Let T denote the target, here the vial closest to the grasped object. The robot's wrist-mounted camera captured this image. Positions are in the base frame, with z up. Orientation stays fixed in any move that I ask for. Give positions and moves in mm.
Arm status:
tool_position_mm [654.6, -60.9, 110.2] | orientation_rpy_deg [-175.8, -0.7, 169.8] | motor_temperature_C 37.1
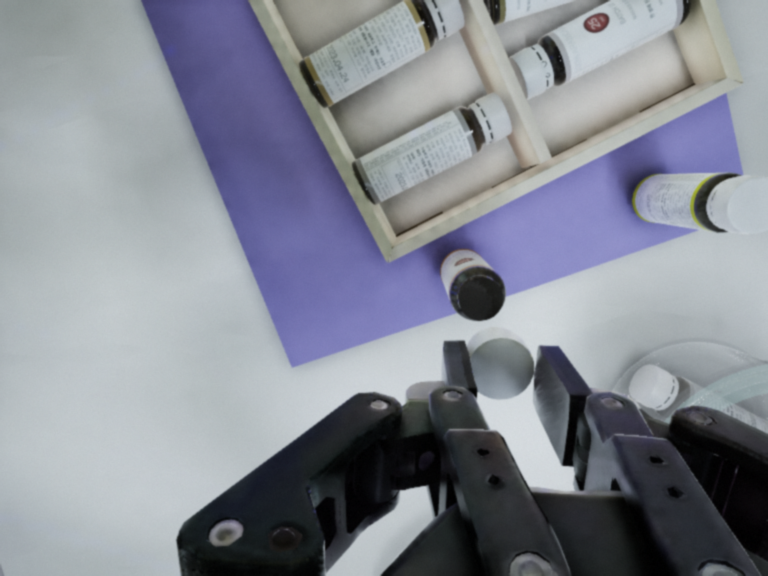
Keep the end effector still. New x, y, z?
[654.6, -60.9, 110.2]
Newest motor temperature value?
37.1 C
